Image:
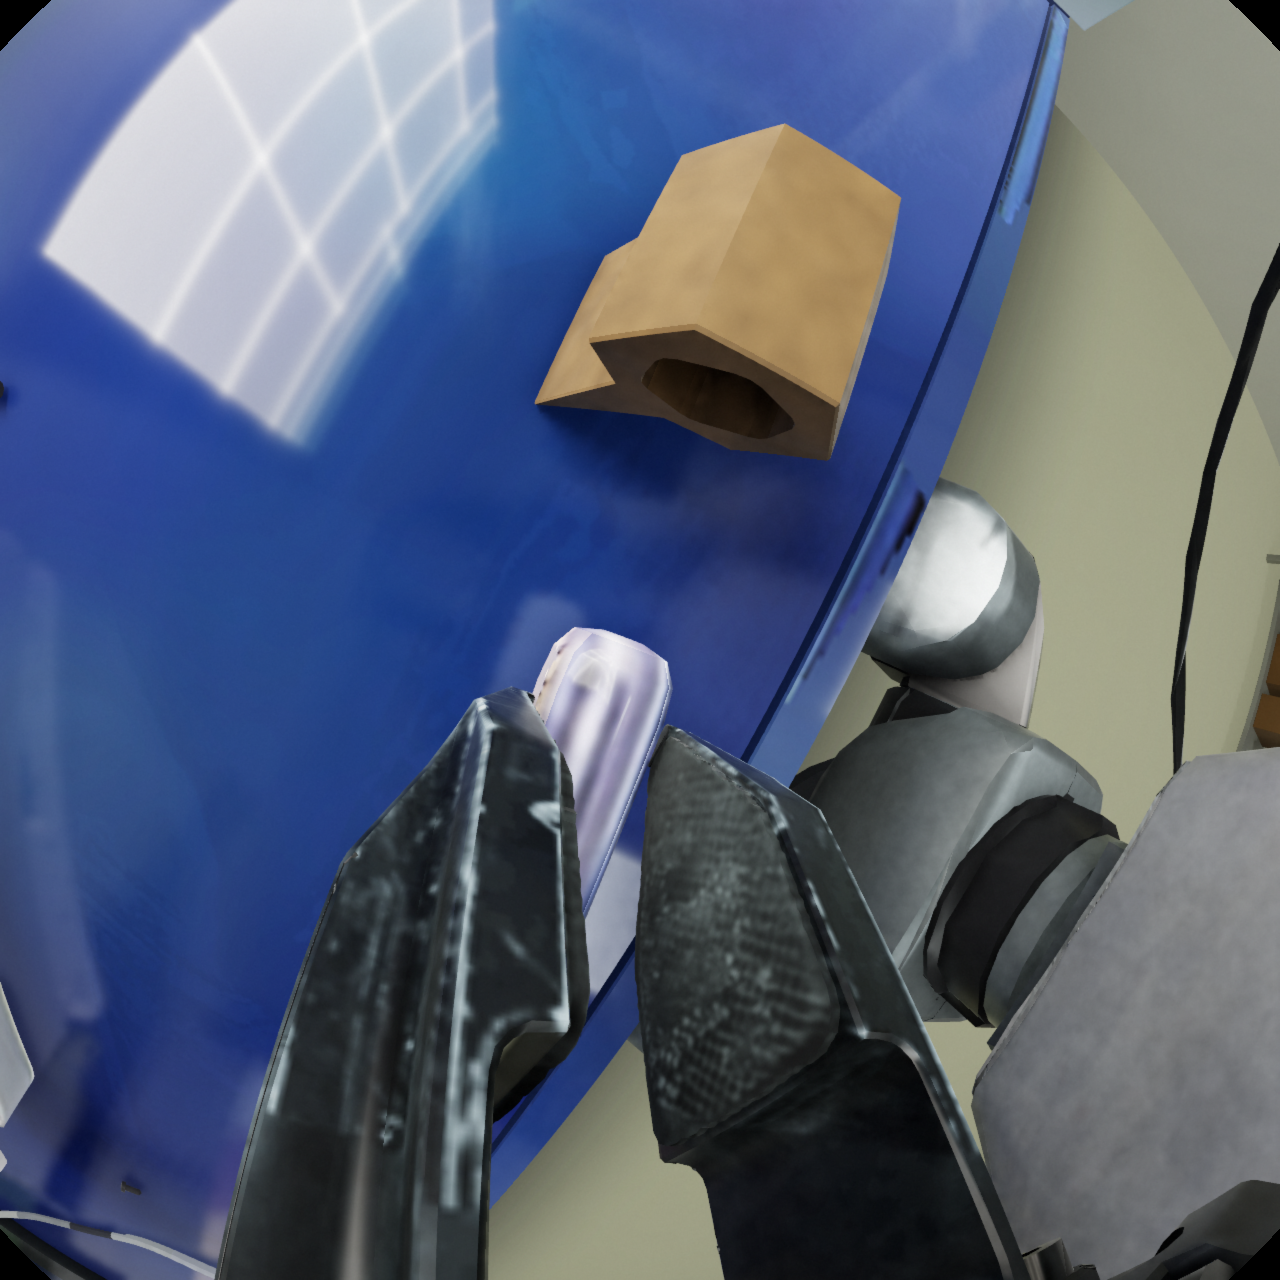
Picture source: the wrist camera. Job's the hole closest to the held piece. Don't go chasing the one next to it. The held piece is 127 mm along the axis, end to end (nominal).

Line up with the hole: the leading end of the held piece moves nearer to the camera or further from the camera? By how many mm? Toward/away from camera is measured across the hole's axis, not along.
Nearer, 2.6 mm
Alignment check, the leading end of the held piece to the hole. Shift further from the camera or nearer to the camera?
Nearer
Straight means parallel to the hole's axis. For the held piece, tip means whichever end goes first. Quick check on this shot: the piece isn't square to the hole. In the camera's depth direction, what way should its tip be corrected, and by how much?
Toward the camera, 4°
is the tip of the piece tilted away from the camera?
yes
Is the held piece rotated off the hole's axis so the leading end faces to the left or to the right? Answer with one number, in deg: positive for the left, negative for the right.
0
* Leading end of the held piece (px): [623, 637]
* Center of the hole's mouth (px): [716, 401]
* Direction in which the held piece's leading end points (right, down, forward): [0.35, -0.94, 0.03]
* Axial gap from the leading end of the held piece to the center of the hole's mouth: 33.7 mm
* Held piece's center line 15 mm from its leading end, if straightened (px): [583, 742]
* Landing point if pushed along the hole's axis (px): [712, 407]
